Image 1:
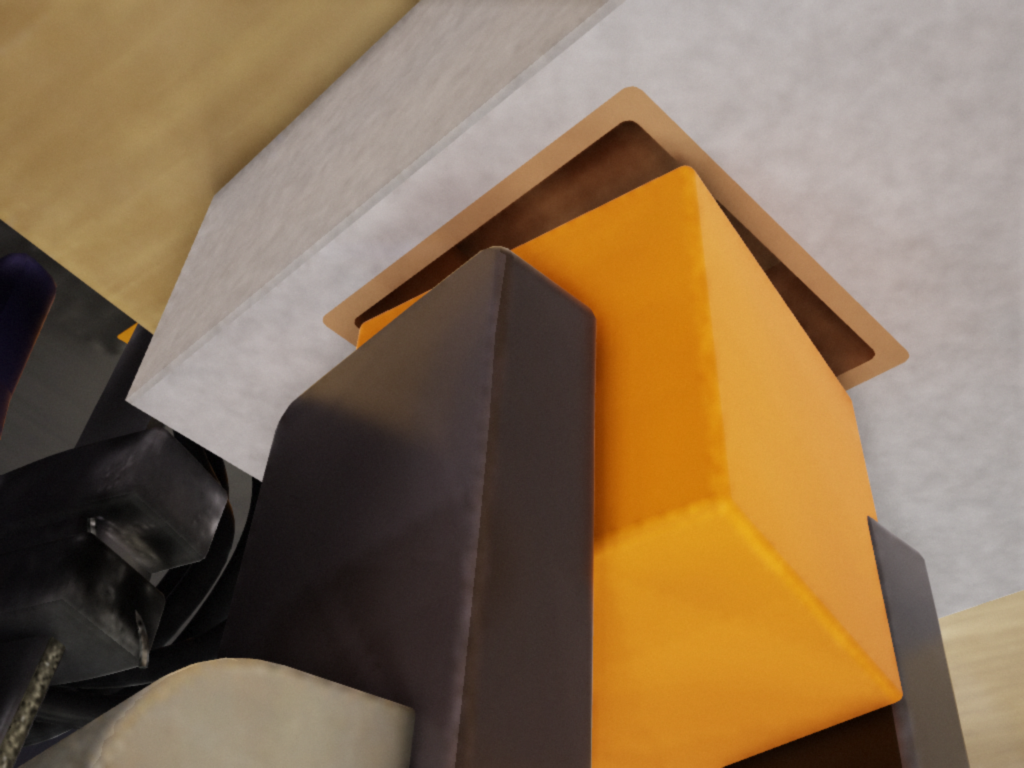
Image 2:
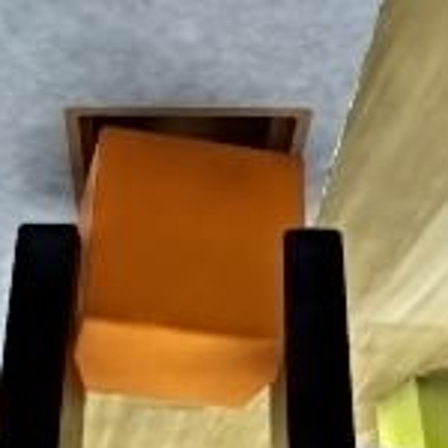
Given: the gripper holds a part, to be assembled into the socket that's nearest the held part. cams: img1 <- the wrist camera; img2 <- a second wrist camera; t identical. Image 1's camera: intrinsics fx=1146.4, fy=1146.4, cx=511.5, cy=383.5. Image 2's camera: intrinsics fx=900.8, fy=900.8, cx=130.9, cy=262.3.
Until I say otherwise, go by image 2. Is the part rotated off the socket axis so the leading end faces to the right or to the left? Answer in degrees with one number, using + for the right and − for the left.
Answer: 2

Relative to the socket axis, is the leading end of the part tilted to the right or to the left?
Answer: Right

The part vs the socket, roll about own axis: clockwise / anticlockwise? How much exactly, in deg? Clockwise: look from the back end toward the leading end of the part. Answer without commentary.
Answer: 11° clockwise

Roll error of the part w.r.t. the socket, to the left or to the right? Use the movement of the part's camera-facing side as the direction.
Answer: Right

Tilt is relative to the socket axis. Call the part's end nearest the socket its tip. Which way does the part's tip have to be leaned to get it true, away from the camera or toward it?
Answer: Away

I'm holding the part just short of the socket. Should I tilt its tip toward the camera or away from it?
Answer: Away from the camera.

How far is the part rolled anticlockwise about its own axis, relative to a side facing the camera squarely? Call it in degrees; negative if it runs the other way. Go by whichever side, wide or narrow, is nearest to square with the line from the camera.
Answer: -12

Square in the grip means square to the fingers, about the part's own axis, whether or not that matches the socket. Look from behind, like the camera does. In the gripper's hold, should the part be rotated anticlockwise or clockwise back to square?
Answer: It should be rotated anticlockwise by 13 degrees.

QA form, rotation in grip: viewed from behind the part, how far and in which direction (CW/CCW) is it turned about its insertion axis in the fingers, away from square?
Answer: 13° CW
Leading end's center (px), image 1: [611, 360]
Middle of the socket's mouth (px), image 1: [610, 338]
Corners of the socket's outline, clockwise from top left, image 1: [350, 322], [629, 116], [879, 355], [595, 496]
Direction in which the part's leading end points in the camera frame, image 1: [0.04, -0.74, 0.67]
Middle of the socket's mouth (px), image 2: [183, 178]
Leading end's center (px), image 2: [181, 190]
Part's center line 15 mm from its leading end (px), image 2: [176, 290]
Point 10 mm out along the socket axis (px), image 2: [184, 241]
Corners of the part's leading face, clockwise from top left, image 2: [101, 122], [306, 153], [245, 244], [75, 220]
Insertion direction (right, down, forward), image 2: [0.02, -0.88, 0.47]
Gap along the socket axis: 2 mm
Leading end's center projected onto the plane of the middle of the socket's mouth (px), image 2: [181, 177]
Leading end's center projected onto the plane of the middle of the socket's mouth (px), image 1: [612, 341]
